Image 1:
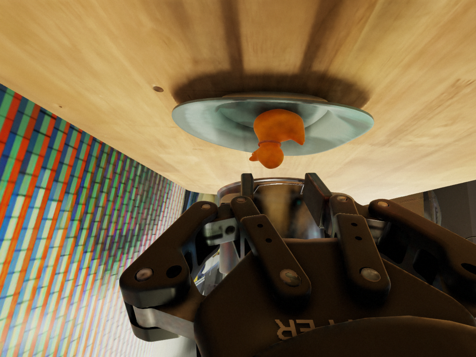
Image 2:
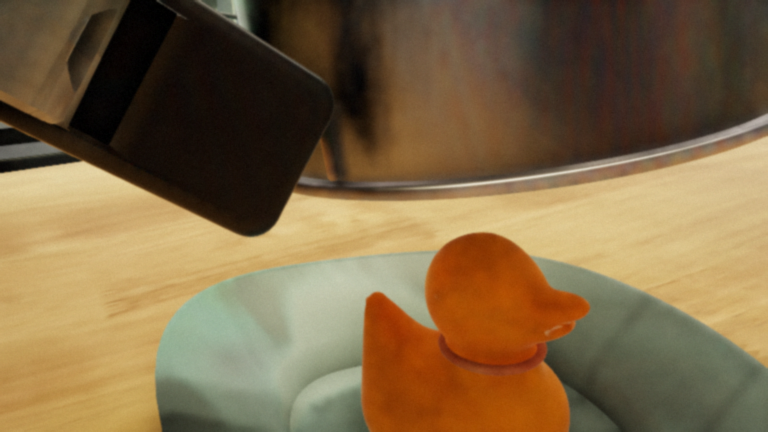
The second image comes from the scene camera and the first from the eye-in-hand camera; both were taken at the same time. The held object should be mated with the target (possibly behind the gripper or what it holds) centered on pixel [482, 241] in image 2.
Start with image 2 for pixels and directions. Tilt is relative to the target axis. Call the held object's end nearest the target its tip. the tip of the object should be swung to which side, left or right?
left
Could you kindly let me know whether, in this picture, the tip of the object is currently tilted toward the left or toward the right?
The tip is tilted toward the right.
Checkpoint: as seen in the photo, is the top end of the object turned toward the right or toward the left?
left
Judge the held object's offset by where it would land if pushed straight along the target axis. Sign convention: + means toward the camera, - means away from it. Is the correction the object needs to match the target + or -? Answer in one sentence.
The correction is +.
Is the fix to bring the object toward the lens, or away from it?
Toward the lens, 4.1 mm.
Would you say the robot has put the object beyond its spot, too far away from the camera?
Yes
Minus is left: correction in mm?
-4.7 mm
